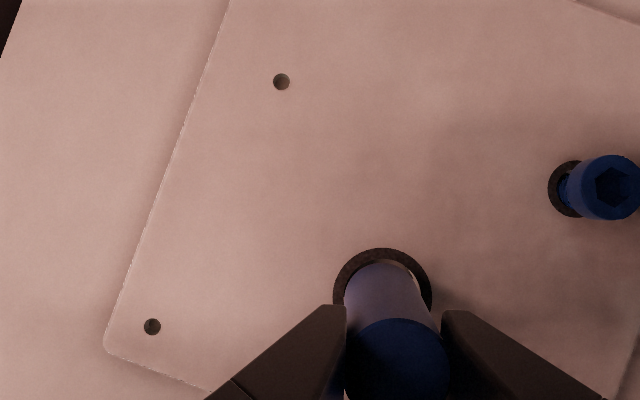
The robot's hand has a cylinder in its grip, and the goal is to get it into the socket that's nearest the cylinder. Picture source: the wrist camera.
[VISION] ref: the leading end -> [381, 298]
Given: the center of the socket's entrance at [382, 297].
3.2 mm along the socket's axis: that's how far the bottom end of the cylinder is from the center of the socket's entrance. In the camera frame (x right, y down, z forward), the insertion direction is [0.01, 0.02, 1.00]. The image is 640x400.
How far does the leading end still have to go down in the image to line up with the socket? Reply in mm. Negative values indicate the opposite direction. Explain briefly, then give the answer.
Leading end at [381, 298], socket at [382, 297]
Gap along the axis ≈ 3.2 mm
Pushed straight in, it lands at [380, 297]
Its miss has a component of 0.5 px up in the image
Scale that way ≈ 4.54 px/mm
Offset = 0.5 / 4.54 = 0.1 mm
Answer: +0.1
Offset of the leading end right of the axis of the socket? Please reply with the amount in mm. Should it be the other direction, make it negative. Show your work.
Leading end at [381, 298], socket at [382, 297]
Gap along the axis ≈ 3.2 mm
Pushed straight in, it lands at [380, 297]
Its miss has a component of 2.1 px left
Scale that way ≈ 4.53 px/mm
Offset = 2.1 / 4.53 = 0.5 mm
Answer: -0.5
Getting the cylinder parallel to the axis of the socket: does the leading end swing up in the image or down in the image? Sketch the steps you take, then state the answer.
Leading end at [381, 298]
30 mm back along its center line: [390, 336]
If it were straight, that would be at [395, 321]
The difference has a component of 15.2 px down in the image
At about 5.85 px/mm, that's 15.2 / 5.85 = 2.6 mm
Its back end leans asin(2.6 / 30) = 5° that way, so its leading end points up in the image
Answer: down
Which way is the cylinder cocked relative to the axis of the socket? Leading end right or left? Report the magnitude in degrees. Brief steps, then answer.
Leading end at [381, 298]
30 mm back along its center line: [390, 336]
If it were straight, that would be at [395, 321]
The difference has a component of 5.2 px left
At about 5.84 px/mm, that's 5.2 / 5.84 = 0.9 mm
Its back end leans asin(0.9 / 30) = 2° that way, so its leading end points right
Answer: right, 2°
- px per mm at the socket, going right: 4.5
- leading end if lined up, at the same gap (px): [383, 299]
